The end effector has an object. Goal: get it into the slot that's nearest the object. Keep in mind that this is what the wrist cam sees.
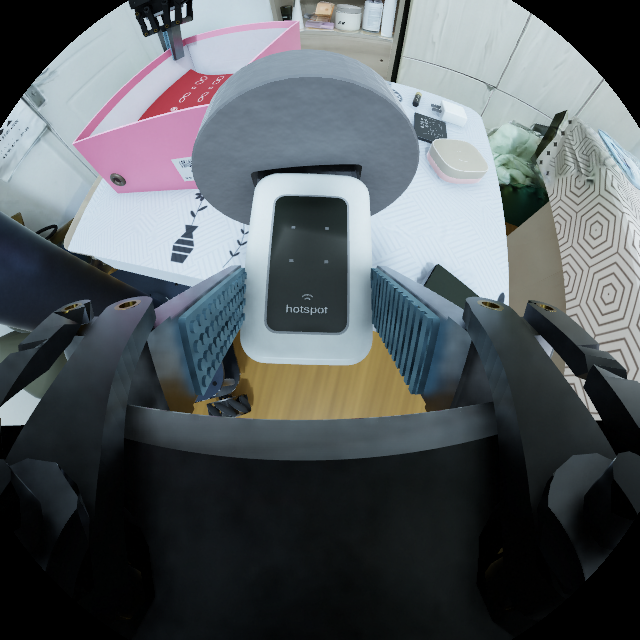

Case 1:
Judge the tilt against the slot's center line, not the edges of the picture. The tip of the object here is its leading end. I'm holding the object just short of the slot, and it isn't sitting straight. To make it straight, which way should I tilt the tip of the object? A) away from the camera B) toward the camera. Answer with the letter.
A
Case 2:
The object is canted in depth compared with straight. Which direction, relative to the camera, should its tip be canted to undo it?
Away from the camera
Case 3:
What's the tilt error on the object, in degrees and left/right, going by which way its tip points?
6° right
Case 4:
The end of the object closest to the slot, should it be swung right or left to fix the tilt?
It should be swung left.
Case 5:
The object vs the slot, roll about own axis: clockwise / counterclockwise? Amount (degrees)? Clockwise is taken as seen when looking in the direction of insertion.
3° clockwise
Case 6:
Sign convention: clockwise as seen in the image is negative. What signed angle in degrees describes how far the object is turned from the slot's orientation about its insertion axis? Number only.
-3
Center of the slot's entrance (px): (306, 176)
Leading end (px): (312, 179)
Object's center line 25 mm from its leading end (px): (310, 220)
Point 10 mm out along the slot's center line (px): (307, 190)
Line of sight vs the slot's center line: 47°
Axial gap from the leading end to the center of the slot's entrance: 2.7 mm
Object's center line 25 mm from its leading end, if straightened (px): (315, 217)
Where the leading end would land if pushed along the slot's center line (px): (312, 176)
